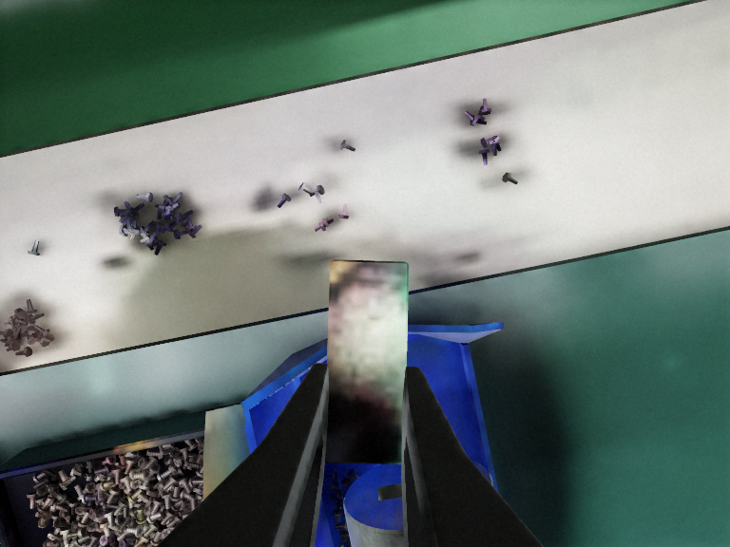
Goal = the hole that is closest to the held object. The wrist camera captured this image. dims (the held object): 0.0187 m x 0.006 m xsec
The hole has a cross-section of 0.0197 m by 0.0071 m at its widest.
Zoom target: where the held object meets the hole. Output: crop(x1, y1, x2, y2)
crop(190, 107, 630, 547)
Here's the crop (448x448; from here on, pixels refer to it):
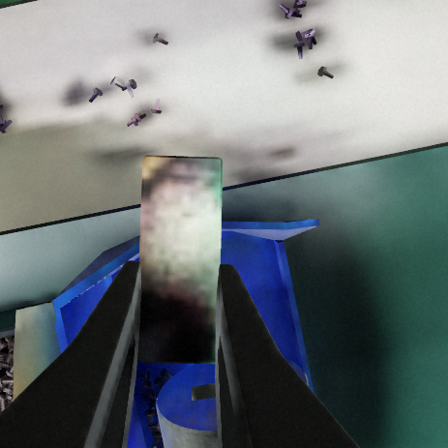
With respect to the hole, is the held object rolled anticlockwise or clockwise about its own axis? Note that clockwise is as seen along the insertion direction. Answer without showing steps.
anticlockwise
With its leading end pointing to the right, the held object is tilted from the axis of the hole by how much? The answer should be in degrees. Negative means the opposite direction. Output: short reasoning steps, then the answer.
Leading end at [176, 360]
30 mm back along its center line: [180, 229]
If it were straight, that would be at [151, 235]
The difference has a component of 28.6 px to the right
At about 4.35 px/mm, that's 28.6 / 4.35 = 6.6 mm
Its rear end leans asin(6.6 / 30) = 13° that way, so its leading end points to the left
So: -13
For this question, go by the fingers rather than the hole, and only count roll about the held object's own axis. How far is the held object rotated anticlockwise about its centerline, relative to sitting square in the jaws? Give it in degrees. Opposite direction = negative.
2
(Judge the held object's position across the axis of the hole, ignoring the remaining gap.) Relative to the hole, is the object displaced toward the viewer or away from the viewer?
Toward the viewer
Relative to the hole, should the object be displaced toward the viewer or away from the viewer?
Away from the viewer
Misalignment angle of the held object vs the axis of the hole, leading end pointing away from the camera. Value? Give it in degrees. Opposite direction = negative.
-11
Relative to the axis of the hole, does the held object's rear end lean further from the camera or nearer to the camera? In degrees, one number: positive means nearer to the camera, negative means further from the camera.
-11
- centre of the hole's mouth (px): [230, 387]
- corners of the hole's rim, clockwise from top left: [191, 386], [268, 373], [272, 387], [191, 401]
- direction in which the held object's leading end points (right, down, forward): [-0.03, 1.00, -0.08]
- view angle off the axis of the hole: 63°
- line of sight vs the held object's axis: 77°
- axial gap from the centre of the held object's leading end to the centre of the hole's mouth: 13.1 mm
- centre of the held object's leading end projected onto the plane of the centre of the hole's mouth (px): [187, 413]
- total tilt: 17°
